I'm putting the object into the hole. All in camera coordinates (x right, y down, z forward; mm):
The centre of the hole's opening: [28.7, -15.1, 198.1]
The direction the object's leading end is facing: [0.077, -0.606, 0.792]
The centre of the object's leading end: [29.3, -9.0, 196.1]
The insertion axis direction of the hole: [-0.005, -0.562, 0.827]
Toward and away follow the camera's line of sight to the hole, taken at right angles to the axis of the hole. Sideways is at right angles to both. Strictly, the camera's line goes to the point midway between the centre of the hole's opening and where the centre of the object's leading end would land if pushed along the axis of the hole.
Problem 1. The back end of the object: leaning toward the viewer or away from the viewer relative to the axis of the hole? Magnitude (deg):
2° away
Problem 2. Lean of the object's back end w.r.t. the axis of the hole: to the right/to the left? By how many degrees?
5° left
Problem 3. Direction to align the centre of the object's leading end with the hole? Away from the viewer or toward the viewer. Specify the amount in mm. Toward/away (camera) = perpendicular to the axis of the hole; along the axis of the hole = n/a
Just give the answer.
3.9 mm toward
